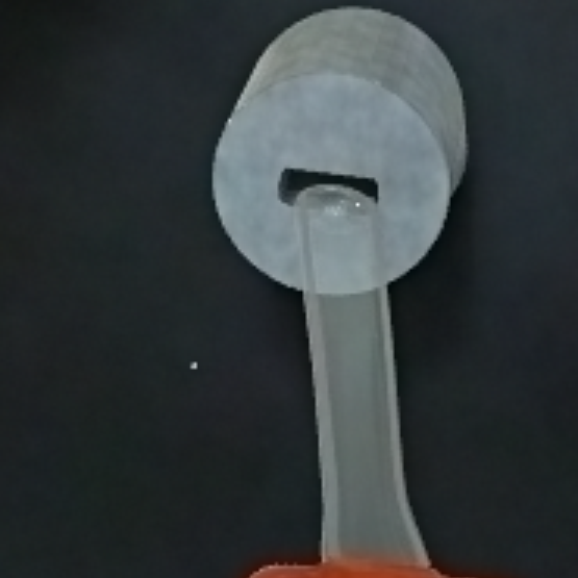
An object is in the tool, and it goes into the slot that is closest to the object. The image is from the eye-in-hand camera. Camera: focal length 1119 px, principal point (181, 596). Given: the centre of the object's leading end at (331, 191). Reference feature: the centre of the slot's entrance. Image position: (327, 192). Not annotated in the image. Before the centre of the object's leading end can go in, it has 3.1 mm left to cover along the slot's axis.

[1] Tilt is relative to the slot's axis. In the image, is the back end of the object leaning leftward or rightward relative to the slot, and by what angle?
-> Rightward, 11°

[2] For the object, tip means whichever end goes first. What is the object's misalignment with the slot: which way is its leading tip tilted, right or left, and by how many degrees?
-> Left, 11 degrees

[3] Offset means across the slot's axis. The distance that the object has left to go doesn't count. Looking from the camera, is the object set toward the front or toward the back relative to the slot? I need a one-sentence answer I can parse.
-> It is set toward the front.

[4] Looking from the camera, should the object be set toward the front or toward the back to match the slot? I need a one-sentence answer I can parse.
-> It should be set toward the back.

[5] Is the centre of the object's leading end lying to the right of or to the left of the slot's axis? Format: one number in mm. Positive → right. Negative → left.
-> 1.0

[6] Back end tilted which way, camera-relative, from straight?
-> Toward the camera.

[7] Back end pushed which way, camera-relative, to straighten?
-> Away from the camera.

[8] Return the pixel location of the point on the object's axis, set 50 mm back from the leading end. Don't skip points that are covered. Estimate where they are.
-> (342, 273)

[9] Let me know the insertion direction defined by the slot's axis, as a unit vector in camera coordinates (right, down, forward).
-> [0.25, -0.73, 0.64]

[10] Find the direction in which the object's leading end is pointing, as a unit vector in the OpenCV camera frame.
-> [0.04, -0.69, 0.73]

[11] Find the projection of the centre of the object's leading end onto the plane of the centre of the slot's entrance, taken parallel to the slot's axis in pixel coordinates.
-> (333, 186)
